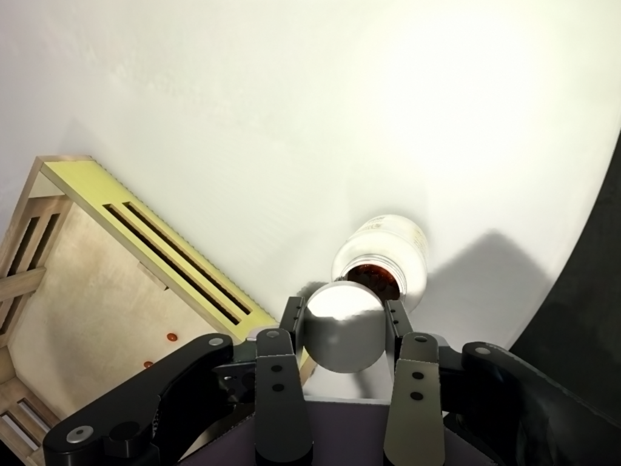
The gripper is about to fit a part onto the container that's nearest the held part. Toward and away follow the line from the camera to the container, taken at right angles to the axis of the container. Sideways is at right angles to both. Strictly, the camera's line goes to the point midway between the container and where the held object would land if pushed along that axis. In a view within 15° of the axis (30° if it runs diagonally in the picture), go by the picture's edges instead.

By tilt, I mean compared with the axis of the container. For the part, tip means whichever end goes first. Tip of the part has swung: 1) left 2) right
1

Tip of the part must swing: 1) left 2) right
2

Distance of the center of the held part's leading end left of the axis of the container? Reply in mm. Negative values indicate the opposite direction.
4.0

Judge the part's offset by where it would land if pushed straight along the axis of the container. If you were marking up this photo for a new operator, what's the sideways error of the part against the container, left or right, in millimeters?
Left, 4.0 mm

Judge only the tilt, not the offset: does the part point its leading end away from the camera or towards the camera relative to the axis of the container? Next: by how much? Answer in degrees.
away, 15°

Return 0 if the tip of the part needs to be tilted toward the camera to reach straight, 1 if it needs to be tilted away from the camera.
0

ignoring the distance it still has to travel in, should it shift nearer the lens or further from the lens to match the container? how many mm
nearer the lens, 7.7 mm

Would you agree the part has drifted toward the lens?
No
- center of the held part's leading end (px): x=344, y=323
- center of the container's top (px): x=369, y=292
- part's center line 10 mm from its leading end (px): x=344, y=329
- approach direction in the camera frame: [0.31, -0.20, 0.93]
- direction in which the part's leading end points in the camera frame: [0.08, -0.04, 1.00]
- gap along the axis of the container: 28.9 mm
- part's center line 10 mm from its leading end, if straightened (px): x=339, y=332
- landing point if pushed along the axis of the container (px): x=356, y=300
